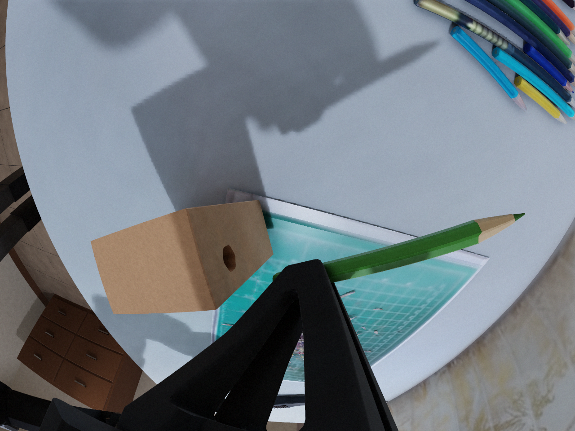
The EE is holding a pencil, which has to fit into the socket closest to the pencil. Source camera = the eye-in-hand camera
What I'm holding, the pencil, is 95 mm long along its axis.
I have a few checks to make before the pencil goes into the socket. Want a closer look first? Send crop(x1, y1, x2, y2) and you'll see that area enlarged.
crop(170, 190, 350, 370)
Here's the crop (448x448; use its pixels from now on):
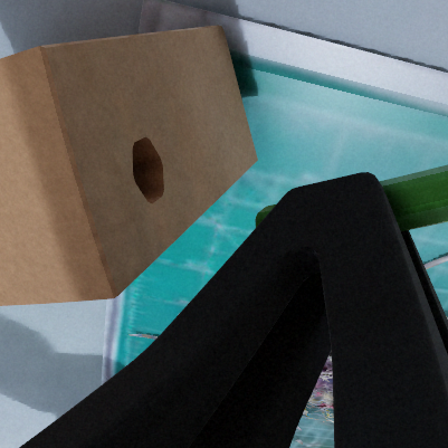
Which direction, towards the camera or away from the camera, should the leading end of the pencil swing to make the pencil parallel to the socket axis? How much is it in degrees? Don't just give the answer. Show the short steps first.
If it were straight, the pencil would be seen about 72° from end-on
It's seen about 58° from end-on
Its rear end leans 72 - 58 = 14° towards the camera, so its leading end points away from the camera
So: towards, 14 degrees
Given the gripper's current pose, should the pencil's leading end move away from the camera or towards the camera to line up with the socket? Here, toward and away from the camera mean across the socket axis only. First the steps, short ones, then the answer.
Leading end at [266, 230], socket at [148, 169]
Gap along the axis ≈ 15.1 mm
Pushed straight in, it lands at [181, 244]
Its miss has a component of 19.0 px away from the camera
Scale that way ≈ 2.71 px/mm
Offset = 19.0 / 2.71 = 7.0 mm
So: towards
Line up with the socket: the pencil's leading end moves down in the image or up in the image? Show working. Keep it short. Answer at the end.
Leading end at [266, 230], socket at [148, 169]
Gap along the axis ≈ 15.1 mm
Pushed straight in, it lands at [181, 244]
Its miss has a component of 78.9 px down in the image
Scale that way ≈ 6.12 px/mm
Offset = 78.9 / 6.12 = 12.9 mm
So: up
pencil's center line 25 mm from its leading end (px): [413, 201]
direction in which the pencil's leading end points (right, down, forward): [-0.85, 0.28, 0.44]
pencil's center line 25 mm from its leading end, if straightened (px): [421, 200]
